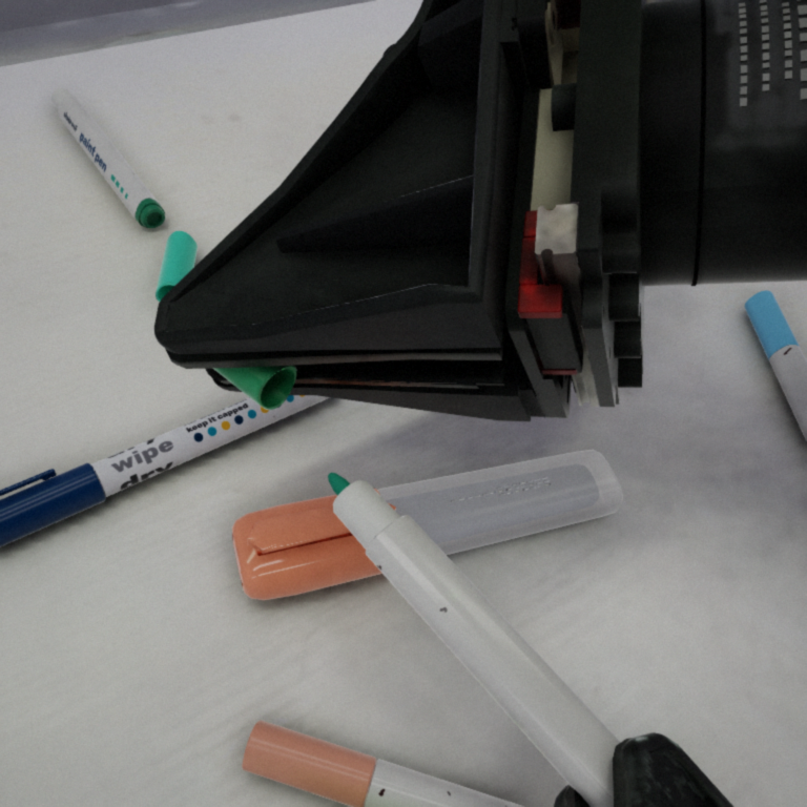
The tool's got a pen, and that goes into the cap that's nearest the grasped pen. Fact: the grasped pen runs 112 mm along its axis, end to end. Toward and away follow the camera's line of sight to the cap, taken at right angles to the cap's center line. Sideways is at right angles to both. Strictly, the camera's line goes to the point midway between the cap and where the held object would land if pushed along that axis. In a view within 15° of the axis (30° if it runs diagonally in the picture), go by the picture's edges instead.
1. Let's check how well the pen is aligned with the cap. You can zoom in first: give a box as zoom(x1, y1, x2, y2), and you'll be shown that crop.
zoom(110, 290, 490, 670)
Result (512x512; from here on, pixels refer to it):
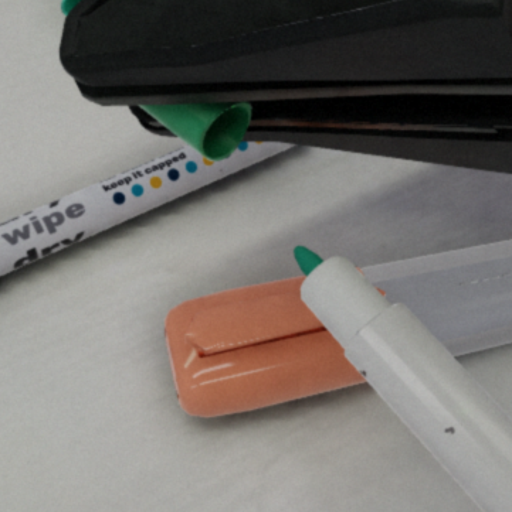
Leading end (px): (295, 247)
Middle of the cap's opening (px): (226, 132)
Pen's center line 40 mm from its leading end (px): (471, 440)
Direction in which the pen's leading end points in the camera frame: [-0.66, -0.66, 0.35]
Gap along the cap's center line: 23 mm
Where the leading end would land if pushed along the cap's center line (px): (198, 169)
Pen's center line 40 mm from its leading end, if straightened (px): (495, 407)

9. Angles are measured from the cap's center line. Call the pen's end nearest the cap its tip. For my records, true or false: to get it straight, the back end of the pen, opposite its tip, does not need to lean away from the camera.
True

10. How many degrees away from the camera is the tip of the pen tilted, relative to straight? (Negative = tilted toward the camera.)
-5°

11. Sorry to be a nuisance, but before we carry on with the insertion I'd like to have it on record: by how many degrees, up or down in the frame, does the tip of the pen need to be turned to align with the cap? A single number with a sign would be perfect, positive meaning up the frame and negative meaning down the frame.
-9°

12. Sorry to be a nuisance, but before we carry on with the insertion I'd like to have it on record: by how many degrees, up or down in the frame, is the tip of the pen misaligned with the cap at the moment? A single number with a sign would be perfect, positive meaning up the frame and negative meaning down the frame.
+9°
